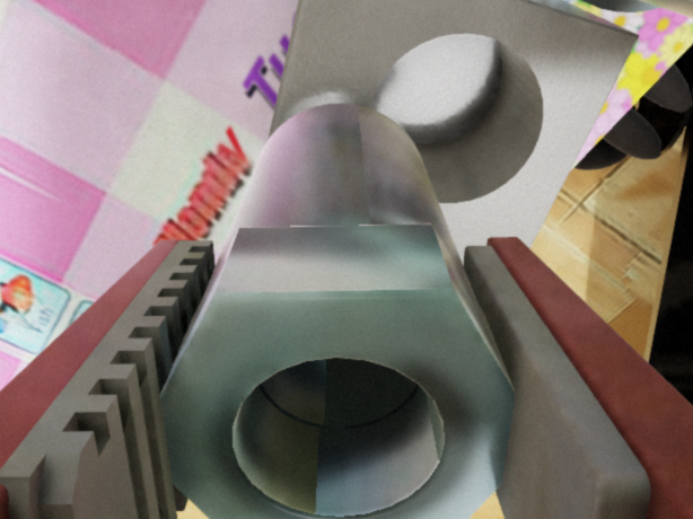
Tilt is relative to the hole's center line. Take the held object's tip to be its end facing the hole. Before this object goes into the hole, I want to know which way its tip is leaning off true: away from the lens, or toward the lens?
Away from the lens
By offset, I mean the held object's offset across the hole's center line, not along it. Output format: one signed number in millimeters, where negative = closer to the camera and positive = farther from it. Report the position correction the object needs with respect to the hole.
-2.1
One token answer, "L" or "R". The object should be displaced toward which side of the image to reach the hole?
R
